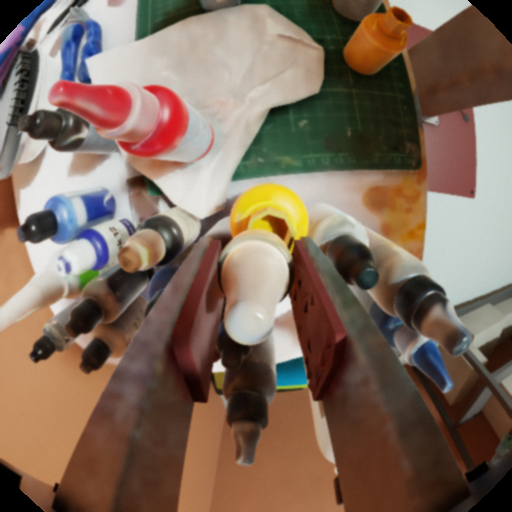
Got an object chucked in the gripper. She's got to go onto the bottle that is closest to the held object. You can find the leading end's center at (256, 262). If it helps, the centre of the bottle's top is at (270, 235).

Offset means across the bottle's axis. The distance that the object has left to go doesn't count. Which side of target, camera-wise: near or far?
Far.
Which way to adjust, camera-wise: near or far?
Near.
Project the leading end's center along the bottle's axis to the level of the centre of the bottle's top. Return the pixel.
(257, 257)
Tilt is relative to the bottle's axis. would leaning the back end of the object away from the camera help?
yes
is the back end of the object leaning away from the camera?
no
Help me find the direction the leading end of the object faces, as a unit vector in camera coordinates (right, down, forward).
[0.03, -0.18, 0.98]
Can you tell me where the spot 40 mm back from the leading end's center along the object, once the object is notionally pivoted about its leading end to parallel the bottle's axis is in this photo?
(248, 341)
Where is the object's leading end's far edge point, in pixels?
(256, 294)
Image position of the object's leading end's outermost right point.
(290, 263)
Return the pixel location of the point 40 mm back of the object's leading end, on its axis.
(250, 310)
